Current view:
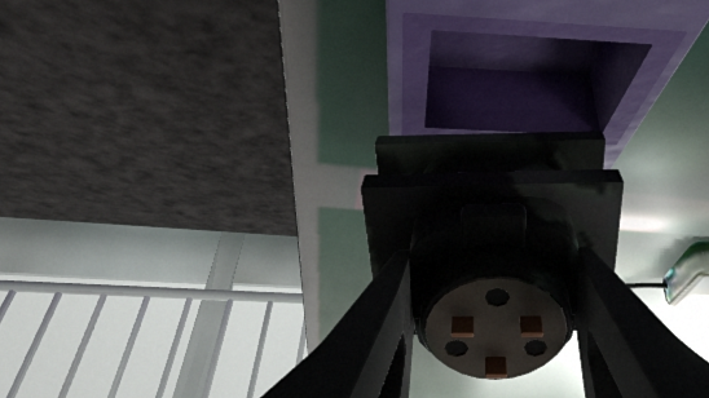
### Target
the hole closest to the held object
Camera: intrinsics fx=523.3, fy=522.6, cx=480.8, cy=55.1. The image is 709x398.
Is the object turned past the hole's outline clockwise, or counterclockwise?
counterclockwise

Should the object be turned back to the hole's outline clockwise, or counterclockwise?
clockwise

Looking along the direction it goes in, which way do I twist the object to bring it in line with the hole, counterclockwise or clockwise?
Twist it 8° clockwise.

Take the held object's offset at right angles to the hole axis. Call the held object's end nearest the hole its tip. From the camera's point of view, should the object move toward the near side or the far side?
Toward the near side.

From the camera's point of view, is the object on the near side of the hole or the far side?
The far side.

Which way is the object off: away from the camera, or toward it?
away

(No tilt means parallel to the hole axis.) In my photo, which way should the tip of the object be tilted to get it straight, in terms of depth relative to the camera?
Toward the camera

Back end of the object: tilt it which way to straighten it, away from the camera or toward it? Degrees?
Away from the camera, 27°

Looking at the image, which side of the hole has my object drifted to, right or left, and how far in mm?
Left, 11.5 mm

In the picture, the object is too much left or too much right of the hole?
Too much left
